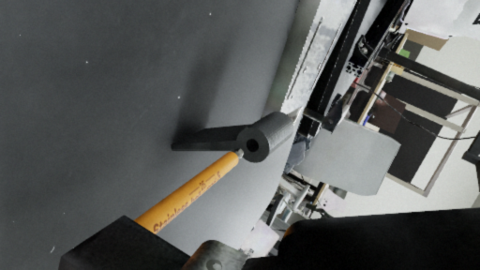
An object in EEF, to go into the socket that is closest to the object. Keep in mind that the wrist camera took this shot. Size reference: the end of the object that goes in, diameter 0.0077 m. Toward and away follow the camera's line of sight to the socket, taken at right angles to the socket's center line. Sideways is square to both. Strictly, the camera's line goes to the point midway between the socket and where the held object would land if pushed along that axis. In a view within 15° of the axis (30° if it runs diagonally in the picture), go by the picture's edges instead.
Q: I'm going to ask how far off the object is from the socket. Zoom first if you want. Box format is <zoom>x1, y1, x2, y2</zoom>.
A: <zoom>210, 90, 310, 190</zoom>
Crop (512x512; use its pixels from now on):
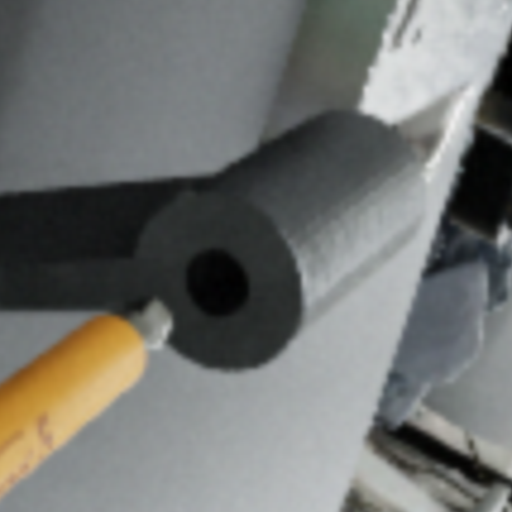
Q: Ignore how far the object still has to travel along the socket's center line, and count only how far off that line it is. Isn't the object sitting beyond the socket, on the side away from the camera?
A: No
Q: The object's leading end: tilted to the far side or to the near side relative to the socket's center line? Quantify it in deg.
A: 7 degrees to the far side
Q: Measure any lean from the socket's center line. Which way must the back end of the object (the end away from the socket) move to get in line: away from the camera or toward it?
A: Away from the camera
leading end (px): (152, 317)
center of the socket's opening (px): (216, 283)
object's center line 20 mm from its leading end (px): (77, 376)
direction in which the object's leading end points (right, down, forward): [0.36, -0.24, 0.90]
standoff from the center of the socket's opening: 28.3 mm
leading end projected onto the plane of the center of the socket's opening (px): (260, 242)
